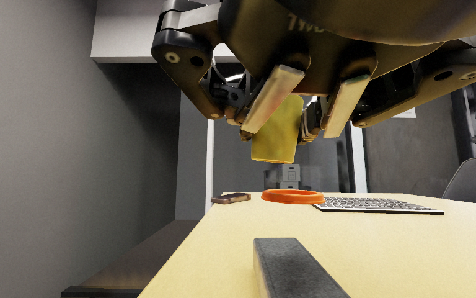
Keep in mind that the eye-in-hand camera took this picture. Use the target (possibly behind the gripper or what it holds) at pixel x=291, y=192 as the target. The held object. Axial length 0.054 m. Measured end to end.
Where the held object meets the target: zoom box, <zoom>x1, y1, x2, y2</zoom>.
<zoom>190, 70, 360, 240</zoom>
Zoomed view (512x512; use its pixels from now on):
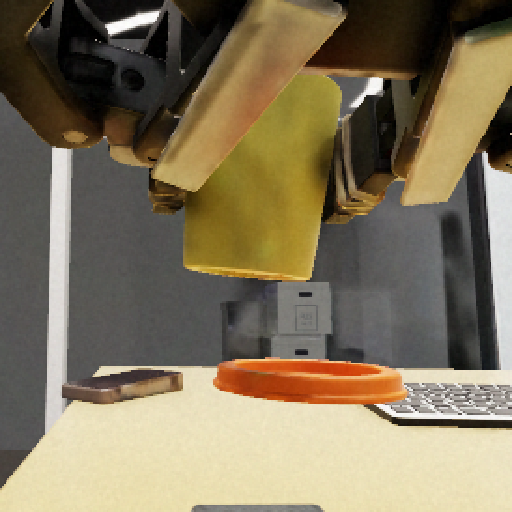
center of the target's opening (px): (305, 367)
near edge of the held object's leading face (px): (242, 269)
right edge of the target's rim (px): (381, 369)
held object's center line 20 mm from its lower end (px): (251, 206)
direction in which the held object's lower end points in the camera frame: [-0.11, 0.99, -0.11]
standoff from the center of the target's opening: 26.1 mm
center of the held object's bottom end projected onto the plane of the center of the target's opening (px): (247, 366)
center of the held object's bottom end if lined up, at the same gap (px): (303, 274)
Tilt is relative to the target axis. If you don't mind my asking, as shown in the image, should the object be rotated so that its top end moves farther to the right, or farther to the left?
Its top end should move 6° farther to the left.
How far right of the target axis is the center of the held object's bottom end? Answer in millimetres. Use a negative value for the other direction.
-16.2
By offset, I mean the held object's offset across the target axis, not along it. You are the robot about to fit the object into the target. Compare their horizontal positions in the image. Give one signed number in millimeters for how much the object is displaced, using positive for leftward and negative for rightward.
+16.2 mm
